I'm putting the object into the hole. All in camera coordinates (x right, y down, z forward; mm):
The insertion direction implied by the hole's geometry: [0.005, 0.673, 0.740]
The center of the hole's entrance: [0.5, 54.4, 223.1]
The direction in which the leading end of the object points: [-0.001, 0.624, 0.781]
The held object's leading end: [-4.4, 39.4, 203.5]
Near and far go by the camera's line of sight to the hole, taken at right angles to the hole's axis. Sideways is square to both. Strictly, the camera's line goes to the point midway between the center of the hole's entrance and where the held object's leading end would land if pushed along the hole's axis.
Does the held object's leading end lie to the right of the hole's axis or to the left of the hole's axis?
Left
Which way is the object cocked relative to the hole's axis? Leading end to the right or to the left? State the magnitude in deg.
0°
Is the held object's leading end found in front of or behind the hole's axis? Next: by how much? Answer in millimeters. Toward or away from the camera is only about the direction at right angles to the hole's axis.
In front, 1.9 mm
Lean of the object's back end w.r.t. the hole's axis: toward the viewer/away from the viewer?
Toward
